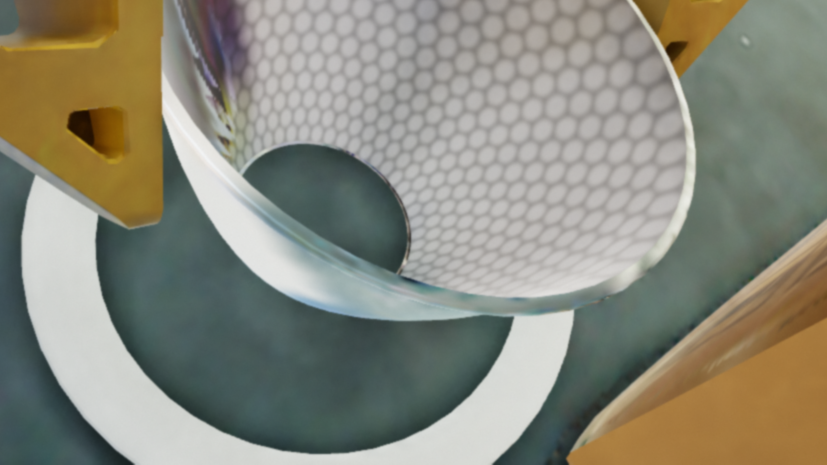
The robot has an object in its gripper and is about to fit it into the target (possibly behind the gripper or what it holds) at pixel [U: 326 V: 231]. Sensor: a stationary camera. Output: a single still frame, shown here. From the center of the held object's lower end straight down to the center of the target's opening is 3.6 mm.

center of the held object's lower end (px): [324, 218]
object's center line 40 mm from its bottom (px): [427, 58]
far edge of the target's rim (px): [396, 73]
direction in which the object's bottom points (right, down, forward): [-0.44, 0.54, 0.71]
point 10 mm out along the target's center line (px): [339, 203]
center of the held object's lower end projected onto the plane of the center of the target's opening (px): [319, 228]
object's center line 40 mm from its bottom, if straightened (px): [387, 73]
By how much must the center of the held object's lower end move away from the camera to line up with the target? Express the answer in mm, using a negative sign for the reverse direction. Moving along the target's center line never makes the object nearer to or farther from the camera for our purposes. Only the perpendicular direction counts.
-0.1
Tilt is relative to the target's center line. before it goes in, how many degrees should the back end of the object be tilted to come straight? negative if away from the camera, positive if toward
+8°
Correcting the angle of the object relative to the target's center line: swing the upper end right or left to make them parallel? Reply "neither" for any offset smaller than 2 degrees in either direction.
left
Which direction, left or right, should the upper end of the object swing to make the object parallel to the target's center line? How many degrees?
left, 6 degrees
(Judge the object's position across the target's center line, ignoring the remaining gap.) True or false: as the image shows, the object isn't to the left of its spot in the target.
False
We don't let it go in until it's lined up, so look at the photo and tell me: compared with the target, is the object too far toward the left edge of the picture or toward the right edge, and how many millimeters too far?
Toward the left edge, 1.2 mm
